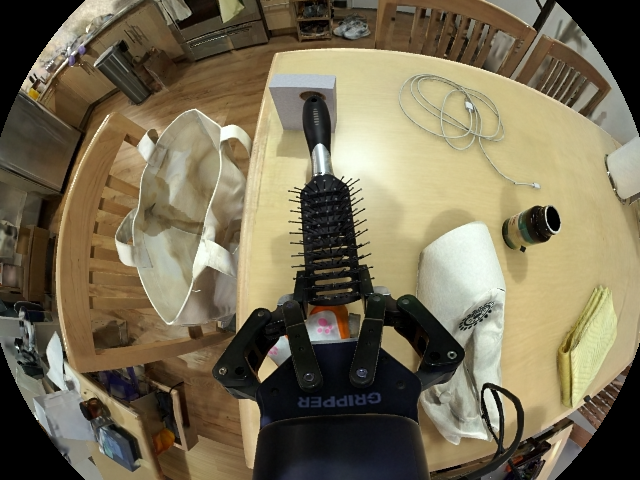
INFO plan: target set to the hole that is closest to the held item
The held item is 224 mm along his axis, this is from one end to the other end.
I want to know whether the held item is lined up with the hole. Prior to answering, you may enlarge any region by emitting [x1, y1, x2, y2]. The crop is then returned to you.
[270, 80, 370, 180]
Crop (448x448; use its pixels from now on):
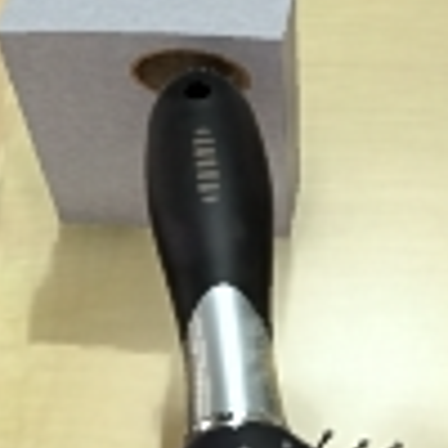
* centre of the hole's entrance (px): x=189, y=75
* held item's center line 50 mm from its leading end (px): x=214, y=215
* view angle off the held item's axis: 44°
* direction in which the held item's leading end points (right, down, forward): [-0.11, -0.98, 0.19]
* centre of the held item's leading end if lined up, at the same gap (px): x=187, y=85
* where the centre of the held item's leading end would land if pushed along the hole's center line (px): x=197, y=64
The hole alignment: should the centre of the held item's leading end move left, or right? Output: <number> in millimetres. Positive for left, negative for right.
1
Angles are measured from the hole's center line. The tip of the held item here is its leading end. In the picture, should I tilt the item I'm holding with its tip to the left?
No
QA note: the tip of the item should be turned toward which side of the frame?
Right
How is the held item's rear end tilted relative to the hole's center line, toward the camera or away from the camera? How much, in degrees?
toward, 5°
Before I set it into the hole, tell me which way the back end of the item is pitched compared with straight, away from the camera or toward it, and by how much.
Toward the camera by 5°
